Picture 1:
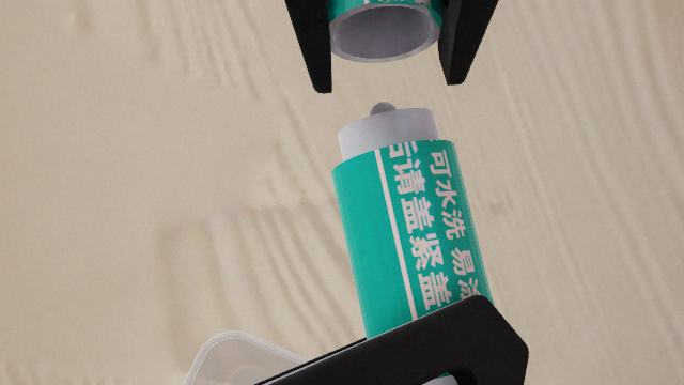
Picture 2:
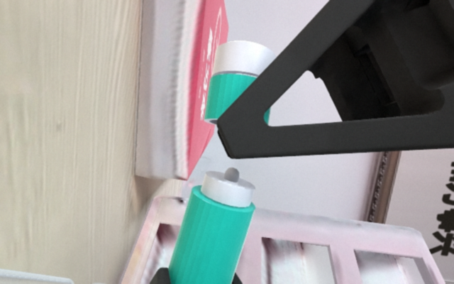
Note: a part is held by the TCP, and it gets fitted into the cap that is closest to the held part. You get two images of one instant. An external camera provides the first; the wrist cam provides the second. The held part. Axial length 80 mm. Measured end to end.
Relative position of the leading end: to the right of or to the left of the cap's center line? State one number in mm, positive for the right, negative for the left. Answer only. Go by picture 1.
-2
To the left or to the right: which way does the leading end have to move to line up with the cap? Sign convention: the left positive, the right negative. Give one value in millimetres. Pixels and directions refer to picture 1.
-2
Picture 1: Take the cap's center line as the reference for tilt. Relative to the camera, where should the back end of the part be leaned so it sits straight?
Toward the camera
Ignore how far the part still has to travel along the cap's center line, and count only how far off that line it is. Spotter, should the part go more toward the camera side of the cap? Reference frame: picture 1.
No
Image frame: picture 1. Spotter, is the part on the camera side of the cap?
Yes
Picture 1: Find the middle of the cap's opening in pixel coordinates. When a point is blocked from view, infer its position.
(383, 33)
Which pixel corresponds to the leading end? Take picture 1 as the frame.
(380, 102)
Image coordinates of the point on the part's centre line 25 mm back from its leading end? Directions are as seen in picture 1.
(408, 222)
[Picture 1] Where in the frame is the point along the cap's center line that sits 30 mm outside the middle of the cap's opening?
(398, 166)
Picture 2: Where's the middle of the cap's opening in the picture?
(235, 124)
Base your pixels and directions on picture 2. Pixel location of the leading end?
(234, 167)
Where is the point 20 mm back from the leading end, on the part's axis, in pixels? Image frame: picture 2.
(218, 216)
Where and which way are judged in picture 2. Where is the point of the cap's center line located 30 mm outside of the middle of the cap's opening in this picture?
(225, 201)
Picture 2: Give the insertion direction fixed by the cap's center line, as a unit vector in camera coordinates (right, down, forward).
[0.14, -0.99, 0.06]
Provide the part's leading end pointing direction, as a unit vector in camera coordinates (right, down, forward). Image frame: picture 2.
[0.29, -0.95, -0.07]
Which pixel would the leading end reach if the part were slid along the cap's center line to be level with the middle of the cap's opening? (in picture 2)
(240, 124)
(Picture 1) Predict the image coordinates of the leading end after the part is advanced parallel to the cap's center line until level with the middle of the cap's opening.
(373, 30)
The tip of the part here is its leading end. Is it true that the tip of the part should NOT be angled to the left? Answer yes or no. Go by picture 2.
no
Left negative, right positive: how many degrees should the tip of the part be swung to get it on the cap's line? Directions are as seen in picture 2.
-9°
